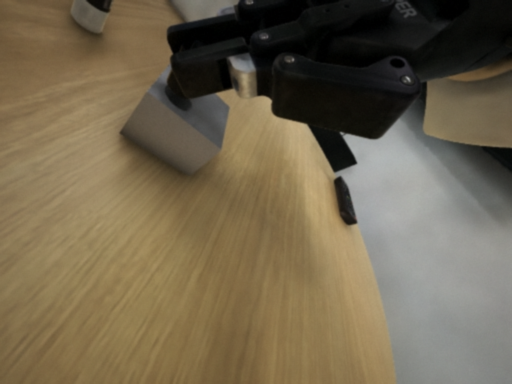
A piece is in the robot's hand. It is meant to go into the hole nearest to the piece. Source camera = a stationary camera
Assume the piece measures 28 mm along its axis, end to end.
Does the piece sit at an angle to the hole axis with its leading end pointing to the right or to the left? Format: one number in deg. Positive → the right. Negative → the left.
+5
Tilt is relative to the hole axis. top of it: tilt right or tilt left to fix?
right
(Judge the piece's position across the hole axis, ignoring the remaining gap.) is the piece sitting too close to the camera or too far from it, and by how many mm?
too close to the camera, 2.8 mm
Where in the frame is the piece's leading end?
(180, 88)
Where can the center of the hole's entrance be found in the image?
(179, 98)
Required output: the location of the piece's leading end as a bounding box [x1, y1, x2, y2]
[166, 76, 192, 99]
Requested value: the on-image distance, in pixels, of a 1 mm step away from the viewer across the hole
0.8
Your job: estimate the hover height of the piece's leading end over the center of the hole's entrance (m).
0.0073 m
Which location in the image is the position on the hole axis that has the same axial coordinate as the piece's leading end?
(185, 90)
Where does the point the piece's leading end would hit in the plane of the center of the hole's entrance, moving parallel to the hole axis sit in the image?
(173, 96)
